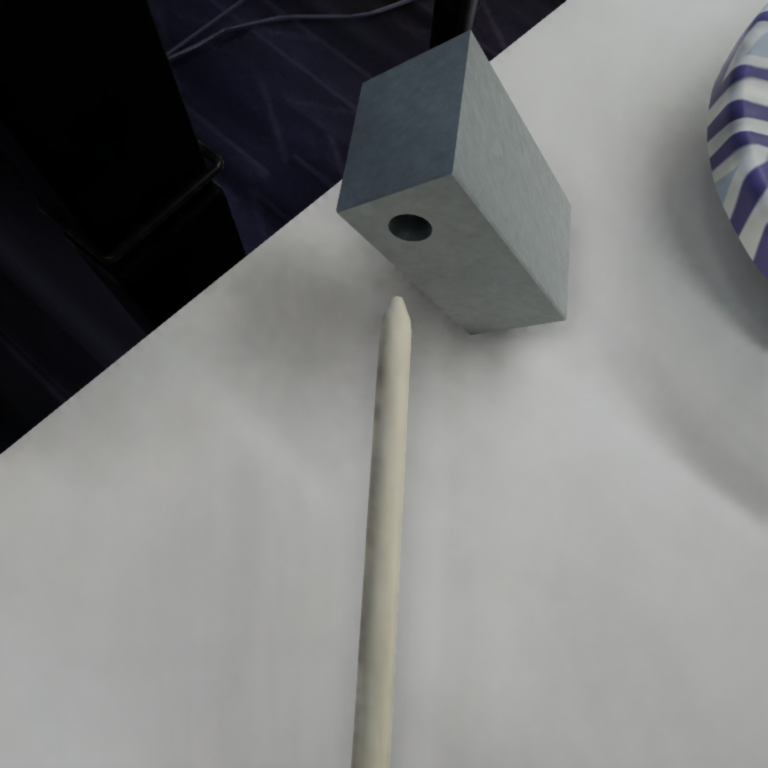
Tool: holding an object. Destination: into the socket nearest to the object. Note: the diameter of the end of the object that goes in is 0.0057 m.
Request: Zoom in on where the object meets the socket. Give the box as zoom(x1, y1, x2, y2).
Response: zoom(260, 160, 540, 440)
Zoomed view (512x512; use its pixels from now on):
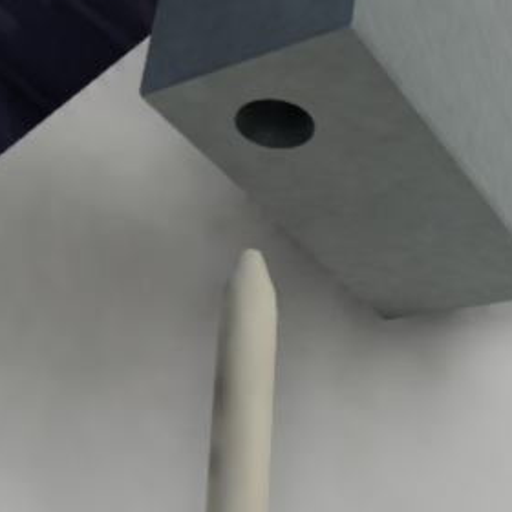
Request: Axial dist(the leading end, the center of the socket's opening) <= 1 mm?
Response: No
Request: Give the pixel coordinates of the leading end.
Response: (251, 253)
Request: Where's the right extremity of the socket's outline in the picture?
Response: (314, 130)
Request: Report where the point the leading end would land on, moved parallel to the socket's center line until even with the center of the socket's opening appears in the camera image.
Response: (272, 113)
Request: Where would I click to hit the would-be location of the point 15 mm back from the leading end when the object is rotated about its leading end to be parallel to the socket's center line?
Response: (229, 394)
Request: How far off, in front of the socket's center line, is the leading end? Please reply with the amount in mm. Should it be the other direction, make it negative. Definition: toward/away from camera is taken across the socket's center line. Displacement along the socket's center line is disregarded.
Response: 1.9
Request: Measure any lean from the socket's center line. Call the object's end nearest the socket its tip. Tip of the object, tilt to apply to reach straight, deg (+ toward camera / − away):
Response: -6°
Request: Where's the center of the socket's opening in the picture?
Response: (274, 124)
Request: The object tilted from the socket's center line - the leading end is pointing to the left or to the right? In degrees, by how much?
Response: Left, 5°
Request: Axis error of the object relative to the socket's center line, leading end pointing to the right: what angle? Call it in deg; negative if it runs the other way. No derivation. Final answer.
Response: -5
